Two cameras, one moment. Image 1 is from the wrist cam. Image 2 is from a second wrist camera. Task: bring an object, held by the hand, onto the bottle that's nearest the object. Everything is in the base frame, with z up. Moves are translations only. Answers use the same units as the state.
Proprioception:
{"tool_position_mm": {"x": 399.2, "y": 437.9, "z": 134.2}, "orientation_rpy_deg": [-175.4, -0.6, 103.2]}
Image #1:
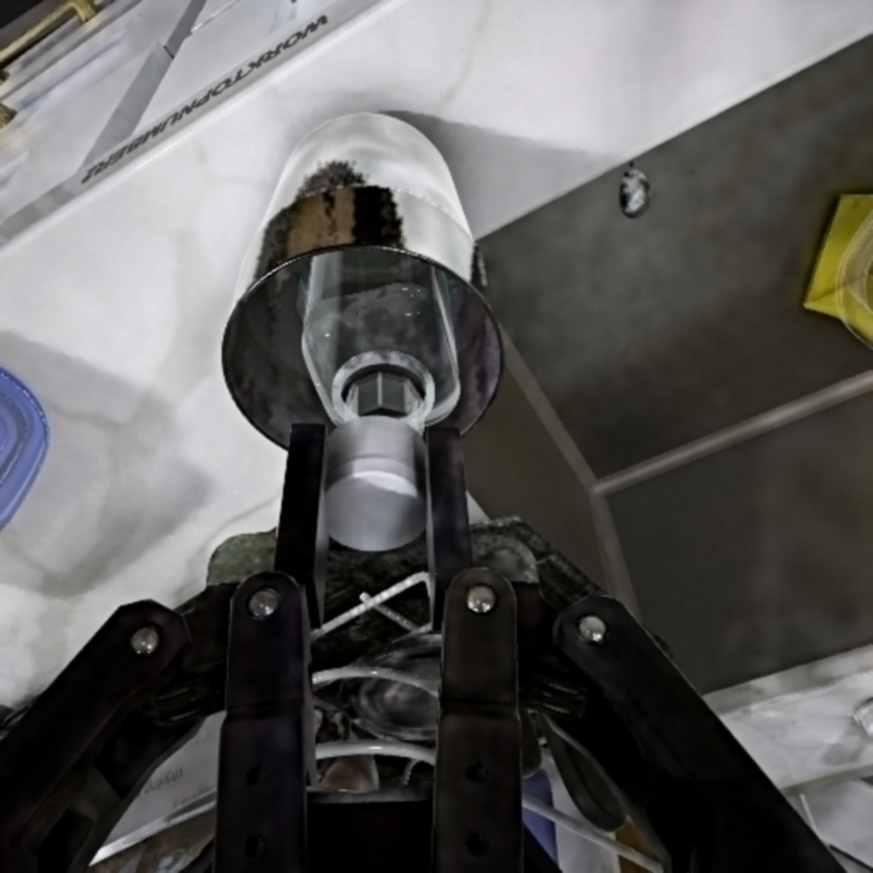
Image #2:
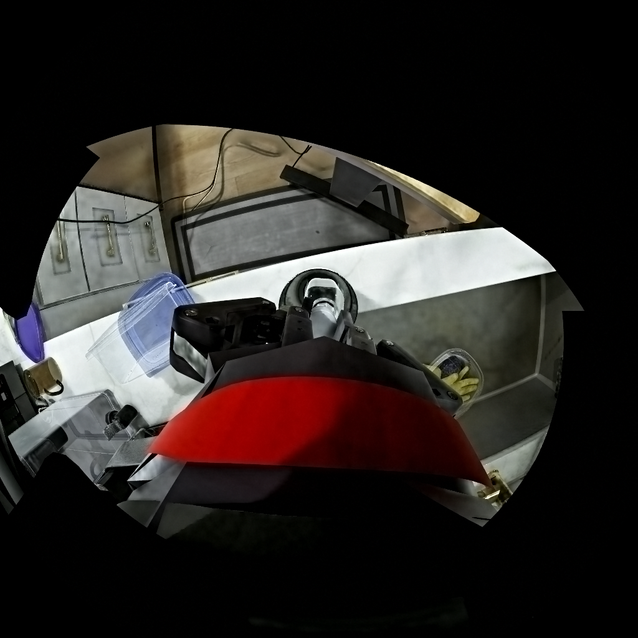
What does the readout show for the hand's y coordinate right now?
437.9

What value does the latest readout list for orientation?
[-175.4, -0.6, 103.2]
